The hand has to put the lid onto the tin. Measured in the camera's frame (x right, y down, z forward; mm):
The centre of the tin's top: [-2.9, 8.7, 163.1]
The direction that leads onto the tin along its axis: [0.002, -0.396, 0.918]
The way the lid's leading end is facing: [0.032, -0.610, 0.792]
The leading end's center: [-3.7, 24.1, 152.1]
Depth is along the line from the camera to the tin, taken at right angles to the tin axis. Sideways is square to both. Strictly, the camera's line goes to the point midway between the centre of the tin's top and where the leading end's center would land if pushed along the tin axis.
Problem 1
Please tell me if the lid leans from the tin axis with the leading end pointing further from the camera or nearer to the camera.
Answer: nearer
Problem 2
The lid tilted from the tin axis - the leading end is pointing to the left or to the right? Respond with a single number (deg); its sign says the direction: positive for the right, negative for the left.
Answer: 1
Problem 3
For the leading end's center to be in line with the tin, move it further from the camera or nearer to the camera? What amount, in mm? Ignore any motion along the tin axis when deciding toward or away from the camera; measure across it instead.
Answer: nearer, 9.8 mm
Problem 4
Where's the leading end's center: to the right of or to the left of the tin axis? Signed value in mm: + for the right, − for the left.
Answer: -0.3
